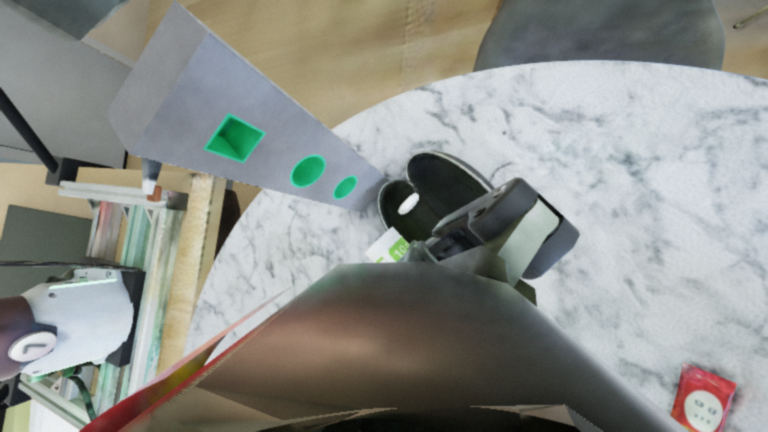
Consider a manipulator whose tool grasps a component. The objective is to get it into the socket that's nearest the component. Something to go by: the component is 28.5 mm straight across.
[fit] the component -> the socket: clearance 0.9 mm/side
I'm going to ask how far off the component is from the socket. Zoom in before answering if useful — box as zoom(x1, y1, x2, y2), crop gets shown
zoom(240, 70, 430, 260)
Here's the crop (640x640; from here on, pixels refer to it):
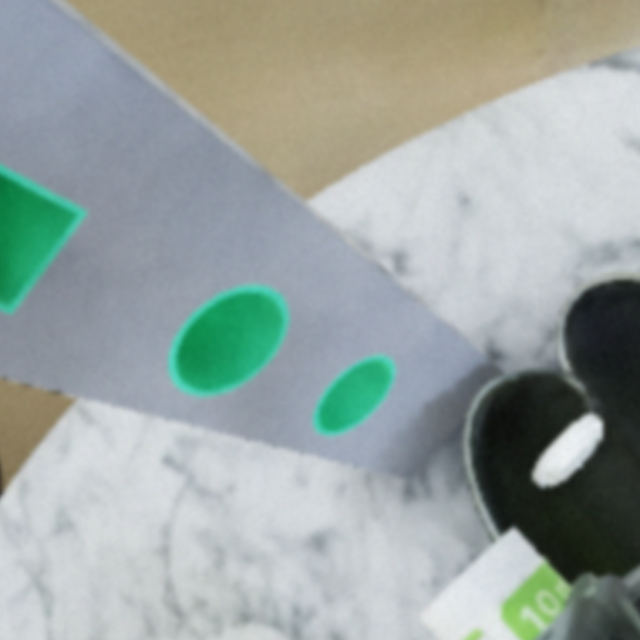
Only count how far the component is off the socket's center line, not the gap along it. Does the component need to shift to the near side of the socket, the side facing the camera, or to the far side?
near
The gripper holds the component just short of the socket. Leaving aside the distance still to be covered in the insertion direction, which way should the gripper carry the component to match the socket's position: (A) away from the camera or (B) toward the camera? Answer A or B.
B
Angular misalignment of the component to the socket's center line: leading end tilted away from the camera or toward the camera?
toward
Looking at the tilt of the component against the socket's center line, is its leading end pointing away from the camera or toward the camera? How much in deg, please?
11.9° toward
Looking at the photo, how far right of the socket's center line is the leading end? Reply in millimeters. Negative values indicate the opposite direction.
3.0
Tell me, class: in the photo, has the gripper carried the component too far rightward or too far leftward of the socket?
It has carried it too far rightward.
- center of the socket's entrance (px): (231, 342)
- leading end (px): (466, 571)
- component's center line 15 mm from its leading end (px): (513, 621)
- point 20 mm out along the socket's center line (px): (280, 394)
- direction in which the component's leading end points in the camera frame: [-0.69, -0.72, 0.08]
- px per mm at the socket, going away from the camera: 2.6
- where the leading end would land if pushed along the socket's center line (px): (244, 338)
